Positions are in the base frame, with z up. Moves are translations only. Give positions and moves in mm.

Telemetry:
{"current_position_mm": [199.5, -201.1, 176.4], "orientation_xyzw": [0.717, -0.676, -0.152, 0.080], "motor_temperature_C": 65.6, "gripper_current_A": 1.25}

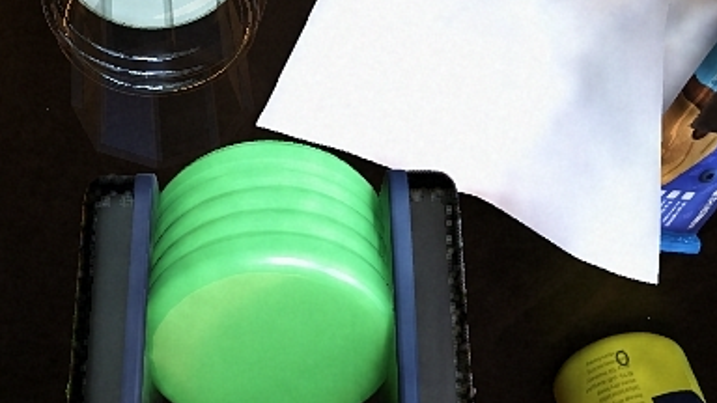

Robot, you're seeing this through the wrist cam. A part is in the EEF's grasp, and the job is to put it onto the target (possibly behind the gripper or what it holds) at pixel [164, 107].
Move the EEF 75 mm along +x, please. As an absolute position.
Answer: [274.5, -201.1, 176.4]
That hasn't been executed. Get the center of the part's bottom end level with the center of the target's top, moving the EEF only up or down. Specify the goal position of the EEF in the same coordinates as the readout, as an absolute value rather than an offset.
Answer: [199.5, -201.1, 161.7]
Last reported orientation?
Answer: [0.717, -0.676, -0.152, 0.080]
